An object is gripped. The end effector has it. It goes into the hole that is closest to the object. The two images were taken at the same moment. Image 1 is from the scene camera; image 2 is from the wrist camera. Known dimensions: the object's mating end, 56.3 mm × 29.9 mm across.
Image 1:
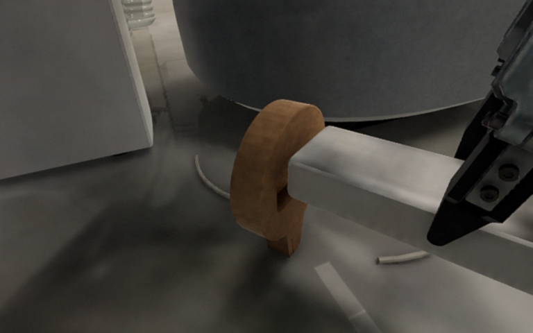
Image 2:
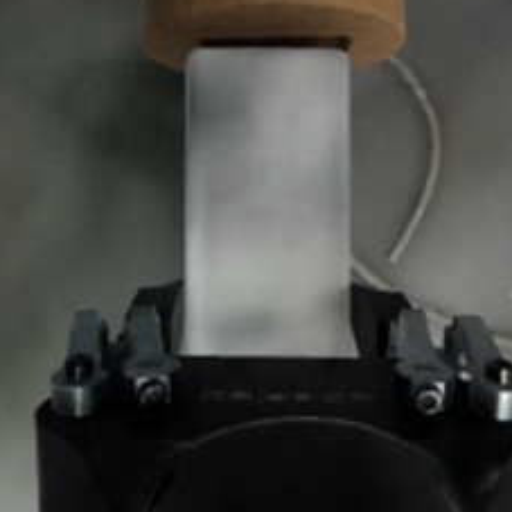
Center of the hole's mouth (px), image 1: (297, 174)
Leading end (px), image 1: (306, 157)
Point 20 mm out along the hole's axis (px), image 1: (323, 183)
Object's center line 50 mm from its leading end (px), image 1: (383, 182)
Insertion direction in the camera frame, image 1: [-0.84, -0.28, 0.46]
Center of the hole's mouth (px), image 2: (272, 50)
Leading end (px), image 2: (267, 56)
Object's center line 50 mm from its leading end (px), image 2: (266, 197)
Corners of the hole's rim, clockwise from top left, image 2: (192, 38), (355, 35), (343, 59), (200, 62)
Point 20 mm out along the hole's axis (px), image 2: (273, 101)
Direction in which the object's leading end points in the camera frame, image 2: [0.01, -1.00, 0.03]
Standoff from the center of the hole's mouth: 7.5 mm
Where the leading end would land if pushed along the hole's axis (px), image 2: (266, 35)
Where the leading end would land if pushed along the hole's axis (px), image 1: (296, 154)
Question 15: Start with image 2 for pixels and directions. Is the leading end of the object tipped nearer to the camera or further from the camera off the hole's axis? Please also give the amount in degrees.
Nearer, 1.1°
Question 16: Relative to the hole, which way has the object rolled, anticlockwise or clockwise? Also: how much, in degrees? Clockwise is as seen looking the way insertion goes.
Clockwise, 1.1°
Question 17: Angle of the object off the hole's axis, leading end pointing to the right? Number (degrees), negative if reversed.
1.5
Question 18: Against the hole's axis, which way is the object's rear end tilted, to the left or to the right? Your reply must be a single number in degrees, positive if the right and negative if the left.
-1.5
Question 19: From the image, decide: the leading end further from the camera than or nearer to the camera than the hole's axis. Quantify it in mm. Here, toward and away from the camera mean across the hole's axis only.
Nearer, 18.1 mm
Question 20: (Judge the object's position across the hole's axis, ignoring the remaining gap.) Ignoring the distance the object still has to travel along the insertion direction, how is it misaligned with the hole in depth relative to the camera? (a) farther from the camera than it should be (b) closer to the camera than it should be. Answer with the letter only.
b
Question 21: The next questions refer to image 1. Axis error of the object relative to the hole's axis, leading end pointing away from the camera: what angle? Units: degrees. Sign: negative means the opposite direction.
0.5
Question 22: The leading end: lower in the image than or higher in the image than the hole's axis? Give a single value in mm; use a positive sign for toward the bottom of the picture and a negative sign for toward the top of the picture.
-12.9
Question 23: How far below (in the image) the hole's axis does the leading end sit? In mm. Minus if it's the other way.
-12.9
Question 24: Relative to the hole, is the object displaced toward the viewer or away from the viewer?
Toward the viewer
